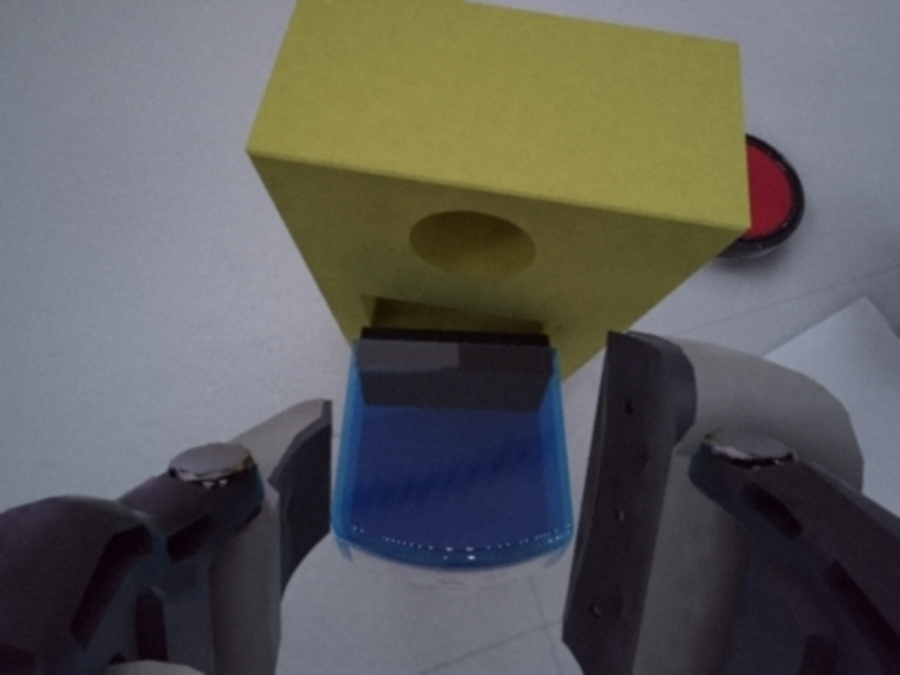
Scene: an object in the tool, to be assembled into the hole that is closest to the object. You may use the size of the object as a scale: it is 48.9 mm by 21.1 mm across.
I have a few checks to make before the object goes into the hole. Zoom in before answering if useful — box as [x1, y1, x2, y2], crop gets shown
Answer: [200, 150, 680, 630]
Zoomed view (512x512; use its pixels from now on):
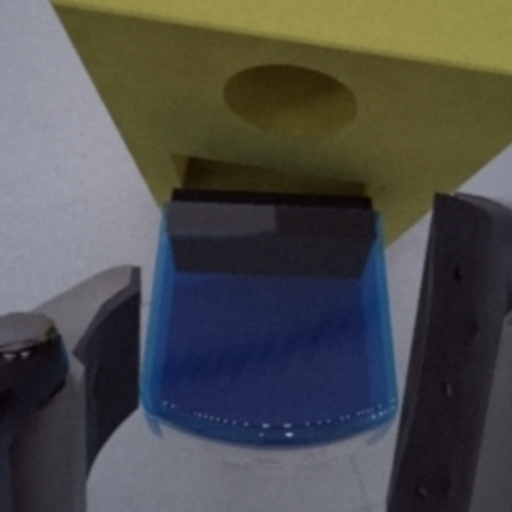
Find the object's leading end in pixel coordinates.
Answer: (270, 213)
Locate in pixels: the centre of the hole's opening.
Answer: (275, 187)
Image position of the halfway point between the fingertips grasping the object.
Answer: (270, 309)
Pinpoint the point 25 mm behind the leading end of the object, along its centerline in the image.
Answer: (269, 303)
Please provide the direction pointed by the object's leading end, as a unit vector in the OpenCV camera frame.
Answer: [0.02, -0.74, 0.67]
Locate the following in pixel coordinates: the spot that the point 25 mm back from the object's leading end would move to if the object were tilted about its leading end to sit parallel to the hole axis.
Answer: (254, 316)
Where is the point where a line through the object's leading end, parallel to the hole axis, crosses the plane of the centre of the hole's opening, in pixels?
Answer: (275, 182)
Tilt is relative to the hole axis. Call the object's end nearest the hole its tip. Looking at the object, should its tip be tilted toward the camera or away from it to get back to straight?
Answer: toward
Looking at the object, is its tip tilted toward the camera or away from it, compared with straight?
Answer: away
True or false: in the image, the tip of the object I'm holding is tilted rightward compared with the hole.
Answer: False
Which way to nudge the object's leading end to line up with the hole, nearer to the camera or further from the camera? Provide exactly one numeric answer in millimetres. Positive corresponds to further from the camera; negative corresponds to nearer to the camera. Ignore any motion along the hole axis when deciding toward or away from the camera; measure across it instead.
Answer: 3
